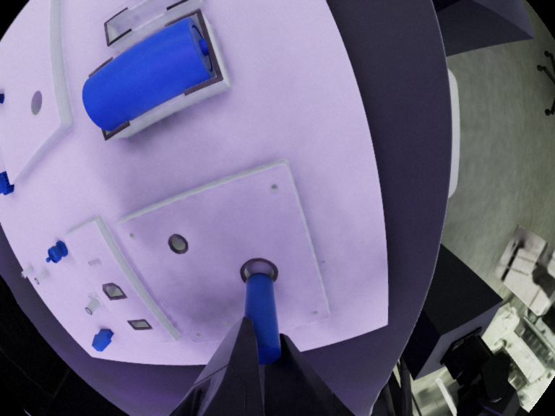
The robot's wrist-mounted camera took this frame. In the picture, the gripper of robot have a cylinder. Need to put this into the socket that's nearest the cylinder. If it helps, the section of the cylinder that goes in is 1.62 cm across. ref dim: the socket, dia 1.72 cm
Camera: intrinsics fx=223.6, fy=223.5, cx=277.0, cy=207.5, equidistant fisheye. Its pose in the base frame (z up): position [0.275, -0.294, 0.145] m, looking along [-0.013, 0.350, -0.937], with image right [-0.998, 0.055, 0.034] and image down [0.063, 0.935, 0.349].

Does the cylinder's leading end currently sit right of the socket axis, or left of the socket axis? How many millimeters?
Right, 0.6 mm
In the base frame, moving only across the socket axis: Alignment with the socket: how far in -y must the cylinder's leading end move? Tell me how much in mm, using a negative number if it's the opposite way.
4.7
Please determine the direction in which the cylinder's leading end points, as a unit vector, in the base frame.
[0.04, 0.02, -1.00]
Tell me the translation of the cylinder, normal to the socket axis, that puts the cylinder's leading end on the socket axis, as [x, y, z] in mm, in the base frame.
[0.0, -4.7, 0.0]
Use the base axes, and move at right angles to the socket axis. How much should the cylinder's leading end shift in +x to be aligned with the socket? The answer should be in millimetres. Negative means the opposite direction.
0.0
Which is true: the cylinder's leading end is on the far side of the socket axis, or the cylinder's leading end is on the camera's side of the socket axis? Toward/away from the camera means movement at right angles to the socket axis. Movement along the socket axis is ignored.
Far side
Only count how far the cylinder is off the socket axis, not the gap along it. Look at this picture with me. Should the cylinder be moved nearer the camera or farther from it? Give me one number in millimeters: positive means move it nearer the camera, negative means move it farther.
+4.6 mm
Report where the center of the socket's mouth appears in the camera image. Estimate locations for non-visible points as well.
[259, 273]
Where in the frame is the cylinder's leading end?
[259, 283]
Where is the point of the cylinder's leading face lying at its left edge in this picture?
[245, 282]
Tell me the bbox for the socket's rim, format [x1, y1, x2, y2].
[244, 261, 274, 284]
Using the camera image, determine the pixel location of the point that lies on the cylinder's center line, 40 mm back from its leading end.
[261, 337]
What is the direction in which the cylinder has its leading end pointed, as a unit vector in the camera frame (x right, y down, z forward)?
[-0.08, -0.33, 0.94]
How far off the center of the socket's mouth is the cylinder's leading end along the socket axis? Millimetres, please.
3.1 mm
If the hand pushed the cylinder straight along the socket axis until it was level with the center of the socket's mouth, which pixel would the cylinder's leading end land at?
[259, 279]
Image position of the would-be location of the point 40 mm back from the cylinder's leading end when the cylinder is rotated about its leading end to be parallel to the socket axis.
[257, 339]
